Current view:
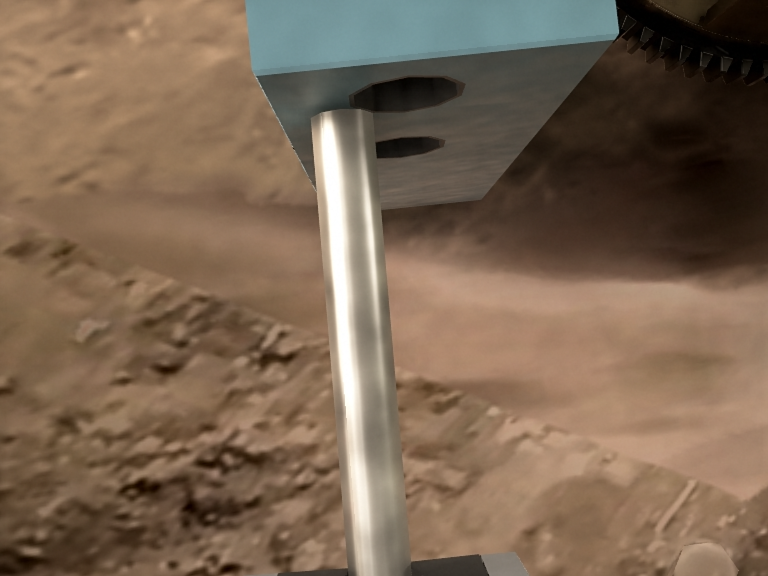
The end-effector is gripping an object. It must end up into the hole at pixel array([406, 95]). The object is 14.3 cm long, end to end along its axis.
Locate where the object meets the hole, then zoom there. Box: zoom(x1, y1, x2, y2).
zoom(150, 0, 510, 360)
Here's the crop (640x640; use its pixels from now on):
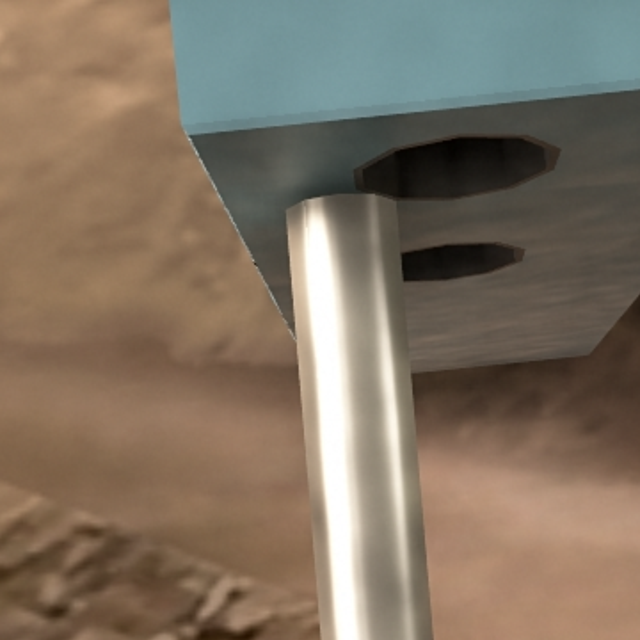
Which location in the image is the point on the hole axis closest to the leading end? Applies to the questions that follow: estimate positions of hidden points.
(456, 178)
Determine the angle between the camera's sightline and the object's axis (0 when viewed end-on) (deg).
74 degrees
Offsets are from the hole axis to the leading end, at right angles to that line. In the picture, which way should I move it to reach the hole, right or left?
right
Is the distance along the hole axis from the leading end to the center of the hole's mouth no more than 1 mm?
yes
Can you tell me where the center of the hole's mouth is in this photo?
(456, 169)
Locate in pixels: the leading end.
(341, 210)
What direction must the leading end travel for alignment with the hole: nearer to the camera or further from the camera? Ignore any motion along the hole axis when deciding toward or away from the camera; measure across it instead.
nearer
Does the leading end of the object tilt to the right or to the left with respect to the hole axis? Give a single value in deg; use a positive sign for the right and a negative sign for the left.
1
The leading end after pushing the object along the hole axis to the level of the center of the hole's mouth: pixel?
(341, 202)
